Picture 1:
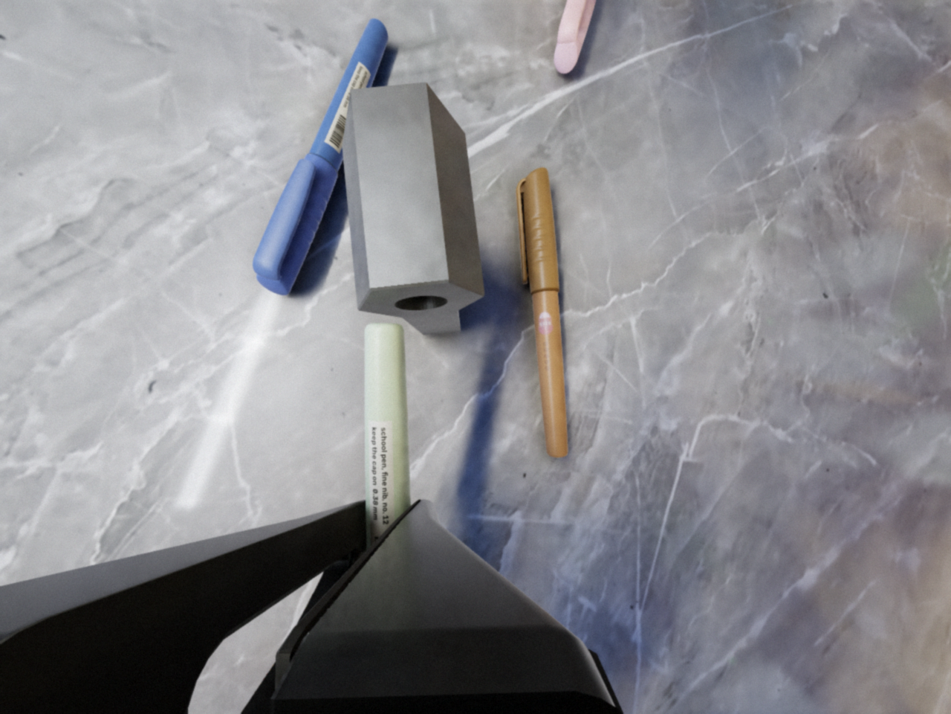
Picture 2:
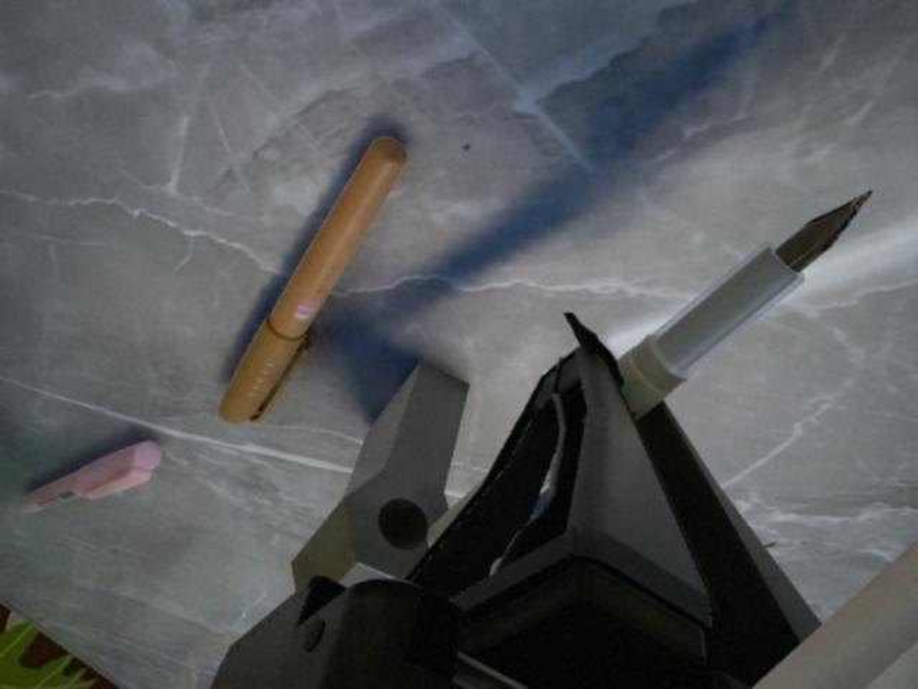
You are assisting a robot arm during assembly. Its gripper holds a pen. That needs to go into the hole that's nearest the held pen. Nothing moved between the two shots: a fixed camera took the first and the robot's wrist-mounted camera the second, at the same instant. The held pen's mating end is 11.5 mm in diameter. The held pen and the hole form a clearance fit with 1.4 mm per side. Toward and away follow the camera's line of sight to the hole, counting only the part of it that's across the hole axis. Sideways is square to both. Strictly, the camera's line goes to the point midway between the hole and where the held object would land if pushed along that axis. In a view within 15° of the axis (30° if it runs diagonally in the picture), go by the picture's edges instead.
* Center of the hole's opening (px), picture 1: [421, 303]
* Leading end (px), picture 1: [384, 322]
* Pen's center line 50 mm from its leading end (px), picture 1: [388, 506]
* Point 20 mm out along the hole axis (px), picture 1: [429, 376]
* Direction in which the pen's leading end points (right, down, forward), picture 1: [0.01, -1.00, -0.10]
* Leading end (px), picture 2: [439, 544]
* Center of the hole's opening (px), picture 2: [403, 523]
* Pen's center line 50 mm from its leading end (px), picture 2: [565, 440]
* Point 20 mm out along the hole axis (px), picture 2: [435, 492]
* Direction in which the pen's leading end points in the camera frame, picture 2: [-0.57, 0.61, 0.55]
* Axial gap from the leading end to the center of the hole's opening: 5 mm
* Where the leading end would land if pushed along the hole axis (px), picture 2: [431, 551]
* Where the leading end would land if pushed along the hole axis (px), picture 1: [382, 303]

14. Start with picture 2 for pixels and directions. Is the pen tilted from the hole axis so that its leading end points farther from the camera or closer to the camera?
Closer

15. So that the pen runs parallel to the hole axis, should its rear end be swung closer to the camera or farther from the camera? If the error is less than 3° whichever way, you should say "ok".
Closer

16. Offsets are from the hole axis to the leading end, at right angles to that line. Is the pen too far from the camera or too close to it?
Too far from the camera, by 1 mm.

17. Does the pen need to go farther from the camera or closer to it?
Closer to the camera, by 1 mm.

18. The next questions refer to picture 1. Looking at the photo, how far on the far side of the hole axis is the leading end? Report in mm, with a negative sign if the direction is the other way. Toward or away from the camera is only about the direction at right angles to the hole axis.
-2

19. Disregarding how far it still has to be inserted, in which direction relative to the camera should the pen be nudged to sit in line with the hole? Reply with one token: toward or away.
away

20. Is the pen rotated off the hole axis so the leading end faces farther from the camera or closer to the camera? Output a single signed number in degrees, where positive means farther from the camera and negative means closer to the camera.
-10
